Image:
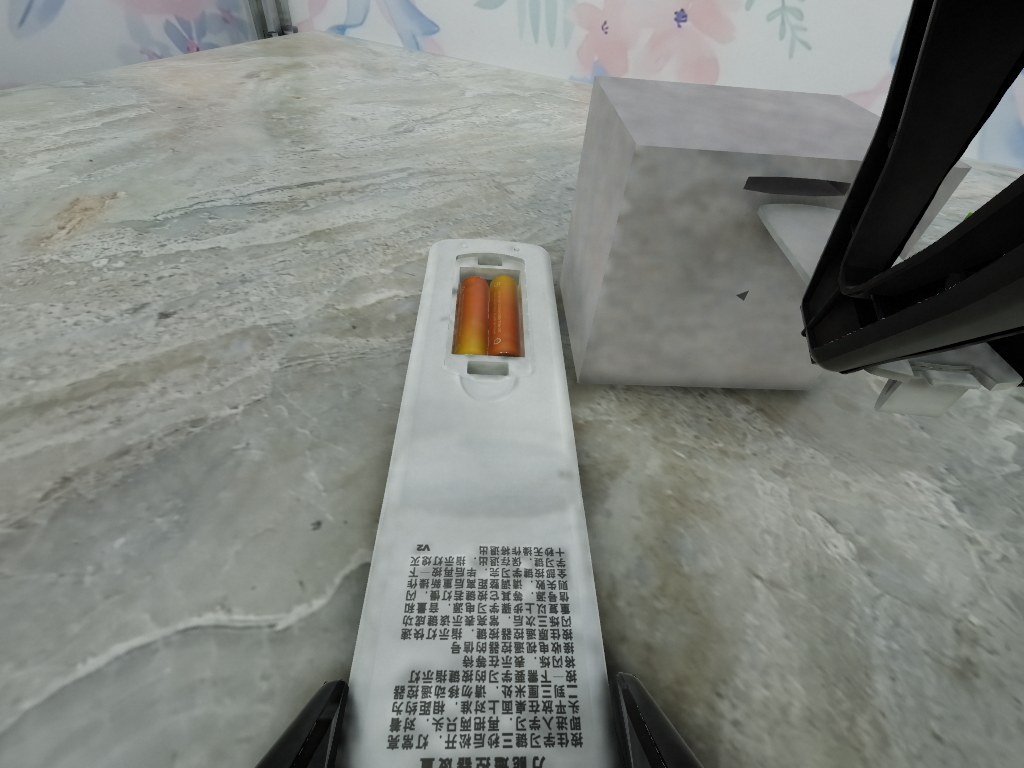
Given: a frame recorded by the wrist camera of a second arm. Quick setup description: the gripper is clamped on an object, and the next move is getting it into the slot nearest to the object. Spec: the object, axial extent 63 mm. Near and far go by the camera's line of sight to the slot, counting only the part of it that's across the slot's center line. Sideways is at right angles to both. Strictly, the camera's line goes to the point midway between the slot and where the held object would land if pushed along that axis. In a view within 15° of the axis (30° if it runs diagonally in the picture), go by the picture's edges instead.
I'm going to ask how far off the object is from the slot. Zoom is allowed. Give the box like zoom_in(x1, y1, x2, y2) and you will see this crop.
zoom_in(554, 100, 1024, 570)
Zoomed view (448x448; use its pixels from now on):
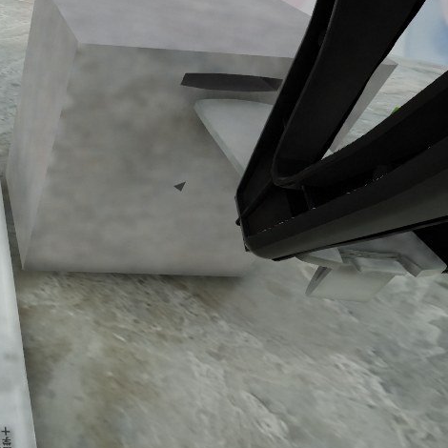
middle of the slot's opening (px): (231, 82)
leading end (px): (237, 104)
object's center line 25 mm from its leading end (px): (279, 153)
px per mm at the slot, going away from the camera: 3.1
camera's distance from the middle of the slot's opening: 14.5 cm
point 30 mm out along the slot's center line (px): (296, 141)
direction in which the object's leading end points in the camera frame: [0.06, -0.70, 0.71]
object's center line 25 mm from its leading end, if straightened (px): (289, 154)
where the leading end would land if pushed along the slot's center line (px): (233, 100)

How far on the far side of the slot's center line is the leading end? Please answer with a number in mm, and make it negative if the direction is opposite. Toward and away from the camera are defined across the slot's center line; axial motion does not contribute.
+5

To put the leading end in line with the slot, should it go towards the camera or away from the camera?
towards

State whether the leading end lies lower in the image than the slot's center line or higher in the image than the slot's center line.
lower

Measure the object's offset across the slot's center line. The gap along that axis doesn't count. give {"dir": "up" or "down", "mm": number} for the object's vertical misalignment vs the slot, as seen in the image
{"dir": "down", "mm": 2}

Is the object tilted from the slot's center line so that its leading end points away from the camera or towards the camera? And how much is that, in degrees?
4.8° away
